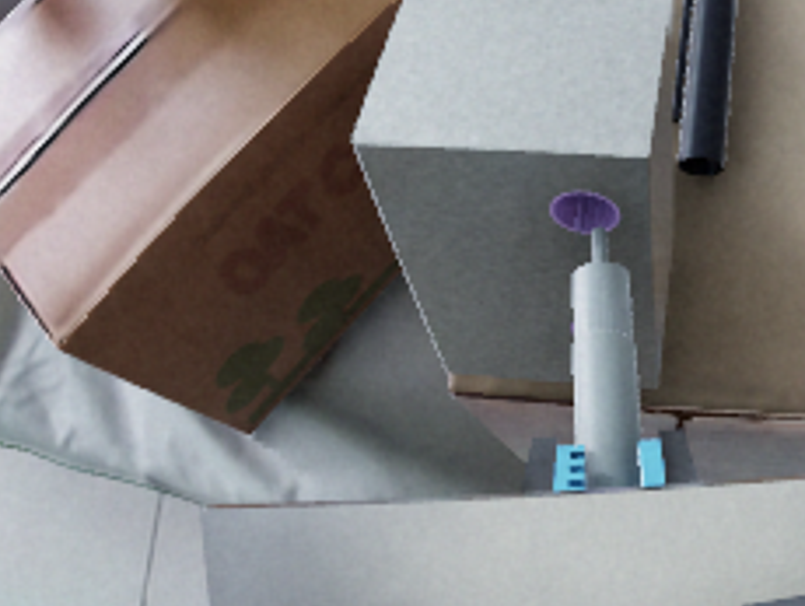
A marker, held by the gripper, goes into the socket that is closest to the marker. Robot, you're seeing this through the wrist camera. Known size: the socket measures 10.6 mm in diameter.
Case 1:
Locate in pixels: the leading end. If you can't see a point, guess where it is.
x=598, y=227

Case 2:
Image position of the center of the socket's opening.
x=584, y=213

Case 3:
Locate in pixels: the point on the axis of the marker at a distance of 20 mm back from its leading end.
x=603, y=335

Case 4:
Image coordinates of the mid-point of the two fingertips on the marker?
x=611, y=487

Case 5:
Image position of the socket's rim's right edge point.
x=616, y=218

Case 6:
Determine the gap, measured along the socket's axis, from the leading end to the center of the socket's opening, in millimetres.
3.4 mm

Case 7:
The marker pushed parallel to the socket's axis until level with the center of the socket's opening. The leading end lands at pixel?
x=601, y=211

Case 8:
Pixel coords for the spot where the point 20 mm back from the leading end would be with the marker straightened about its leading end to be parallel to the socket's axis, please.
x=582, y=334

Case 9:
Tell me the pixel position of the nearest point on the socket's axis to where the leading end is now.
x=582, y=229

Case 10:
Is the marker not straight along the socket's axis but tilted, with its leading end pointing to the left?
Yes

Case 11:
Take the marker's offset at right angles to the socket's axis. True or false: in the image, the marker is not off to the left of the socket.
True

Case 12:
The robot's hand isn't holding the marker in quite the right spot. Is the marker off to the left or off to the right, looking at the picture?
It's off to the right.

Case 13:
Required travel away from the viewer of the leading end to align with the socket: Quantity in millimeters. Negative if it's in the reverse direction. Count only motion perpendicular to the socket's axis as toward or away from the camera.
1.3
